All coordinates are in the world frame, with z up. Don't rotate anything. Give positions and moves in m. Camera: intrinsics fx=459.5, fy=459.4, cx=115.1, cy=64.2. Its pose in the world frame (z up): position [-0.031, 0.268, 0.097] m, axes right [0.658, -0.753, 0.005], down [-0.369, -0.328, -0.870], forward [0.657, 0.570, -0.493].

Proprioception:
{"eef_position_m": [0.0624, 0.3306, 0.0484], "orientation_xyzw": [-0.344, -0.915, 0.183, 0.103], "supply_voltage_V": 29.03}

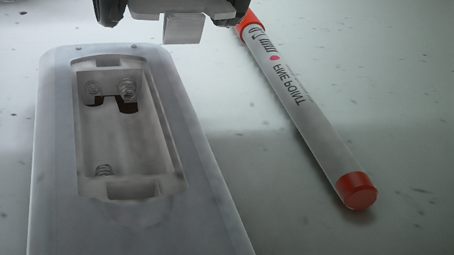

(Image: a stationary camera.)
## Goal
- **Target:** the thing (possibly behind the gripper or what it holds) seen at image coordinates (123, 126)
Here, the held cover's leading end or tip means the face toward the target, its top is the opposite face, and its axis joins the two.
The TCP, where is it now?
[0.0624, 0.3306, 0.0484]
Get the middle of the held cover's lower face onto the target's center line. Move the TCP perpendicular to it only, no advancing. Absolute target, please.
[0.0536, 0.3408, 0.0484]
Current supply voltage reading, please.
29.03 V
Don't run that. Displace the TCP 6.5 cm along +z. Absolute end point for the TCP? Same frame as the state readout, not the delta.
[0.0624, 0.3306, 0.1134]
